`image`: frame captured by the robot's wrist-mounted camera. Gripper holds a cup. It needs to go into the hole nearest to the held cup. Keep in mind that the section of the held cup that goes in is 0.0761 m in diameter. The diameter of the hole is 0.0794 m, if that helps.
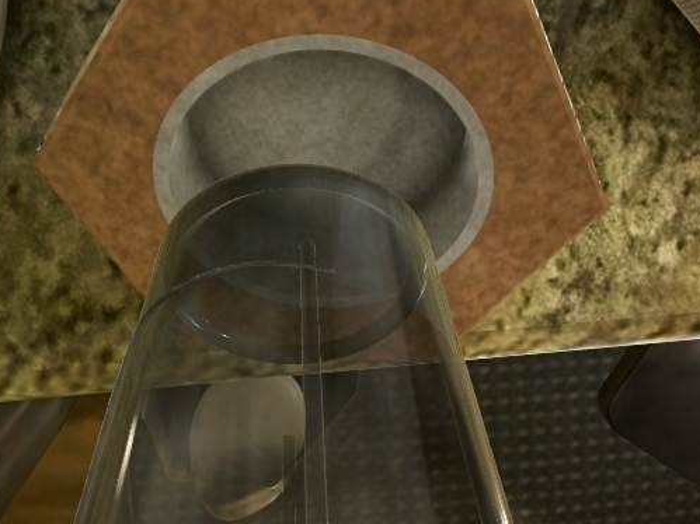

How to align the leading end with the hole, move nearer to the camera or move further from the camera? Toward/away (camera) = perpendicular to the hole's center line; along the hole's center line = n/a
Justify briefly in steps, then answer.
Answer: Leading end at x=296, y=262, hole at x=323, y=186
Gap along the axis ≈ 6.5 mm
Pushed straight in, it lands at x=297, y=246
Its miss has a component of 60.9 px further from the camera
Scale that way ≈ 2.92 px/mm
Offset = 60.9 / 2.92 = 20.9 mm
So: nearer

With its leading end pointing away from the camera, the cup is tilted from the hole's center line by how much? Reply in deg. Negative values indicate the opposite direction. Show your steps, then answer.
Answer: If it were straight, the cup would be seen about 42° from end-on
It's seen about 45° from end-on
Its tail end leans 45 - 42 = 3° further from the camera, so its leading end points nearer to the camera
So: -3

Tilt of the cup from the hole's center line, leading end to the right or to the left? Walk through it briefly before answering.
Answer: Leading end at x=296, y=262
50 mm back along its center line: x=297, y=422
If it were straight, that would be at x=282, y=414
The difference has a component of 16.2 px to the right
At about 4.51 px/mm, that's 16.2 / 4.51 = 3.6 mm
Its tail end leans asin(3.6 / 50) = 4° that way, so its leading end points to the left
So: left
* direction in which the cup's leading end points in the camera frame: [-0.05, -0.65, 0.76]
